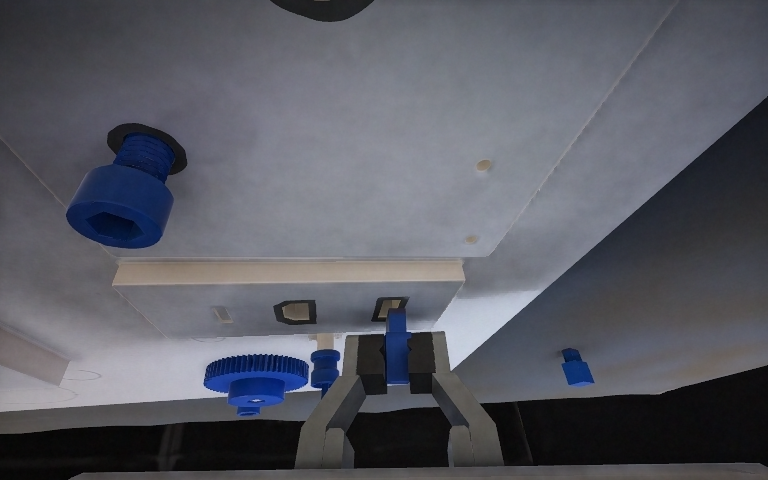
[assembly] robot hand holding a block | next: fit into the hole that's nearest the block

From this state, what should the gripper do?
Tilt the block's tail end 4 degrees to the right and 5 degrees nearer to the camera, pivoting on its leading end. Roll it 5 degrees clockwise, as seen from its tail end. Shift the block 2.2 mm to the left and 2.3 mm nearer to the camera. Then slide it straight in.
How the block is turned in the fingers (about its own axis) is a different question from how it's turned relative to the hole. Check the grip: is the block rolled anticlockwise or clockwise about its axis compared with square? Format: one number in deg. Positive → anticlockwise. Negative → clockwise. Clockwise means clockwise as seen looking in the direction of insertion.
-9
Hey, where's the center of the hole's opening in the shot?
(389, 310)
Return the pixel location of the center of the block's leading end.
(394, 315)
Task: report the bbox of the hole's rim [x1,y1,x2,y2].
[377, 299, 402, 319]
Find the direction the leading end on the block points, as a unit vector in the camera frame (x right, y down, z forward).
[-0.02, -0.87, 0.49]
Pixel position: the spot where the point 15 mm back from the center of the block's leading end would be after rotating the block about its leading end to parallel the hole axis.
(399, 351)
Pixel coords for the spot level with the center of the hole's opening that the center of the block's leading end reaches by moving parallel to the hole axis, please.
(394, 311)
